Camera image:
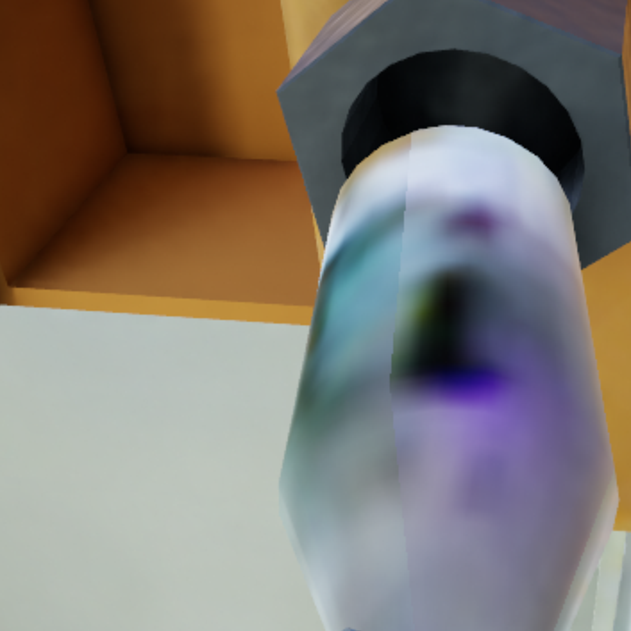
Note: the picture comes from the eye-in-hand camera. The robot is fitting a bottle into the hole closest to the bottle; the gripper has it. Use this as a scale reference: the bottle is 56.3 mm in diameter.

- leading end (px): (453, 220)
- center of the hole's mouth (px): (461, 165)
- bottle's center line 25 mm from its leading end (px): (452, 279)
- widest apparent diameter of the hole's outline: 248 px
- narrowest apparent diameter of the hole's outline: 213 px
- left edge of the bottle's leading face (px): (347, 194)
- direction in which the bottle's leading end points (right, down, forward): [-0.02, -0.56, 0.83]
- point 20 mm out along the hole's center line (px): (446, 208)
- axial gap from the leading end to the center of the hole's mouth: 8.4 mm
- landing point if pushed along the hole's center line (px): (458, 202)
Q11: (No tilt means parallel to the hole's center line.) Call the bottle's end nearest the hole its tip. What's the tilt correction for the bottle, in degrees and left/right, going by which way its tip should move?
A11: 9° right
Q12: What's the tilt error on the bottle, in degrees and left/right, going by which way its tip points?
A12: 9° left
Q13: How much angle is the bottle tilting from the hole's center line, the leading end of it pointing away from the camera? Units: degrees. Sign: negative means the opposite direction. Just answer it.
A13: +3
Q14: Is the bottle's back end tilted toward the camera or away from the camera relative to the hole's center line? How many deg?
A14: 3° toward
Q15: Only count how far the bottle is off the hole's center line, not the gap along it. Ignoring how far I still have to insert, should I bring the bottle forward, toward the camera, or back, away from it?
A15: I should bring it forward.
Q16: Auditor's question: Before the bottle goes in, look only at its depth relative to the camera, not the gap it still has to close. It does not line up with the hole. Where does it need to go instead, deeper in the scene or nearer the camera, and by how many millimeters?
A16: Nearer the camera, 10.2 mm
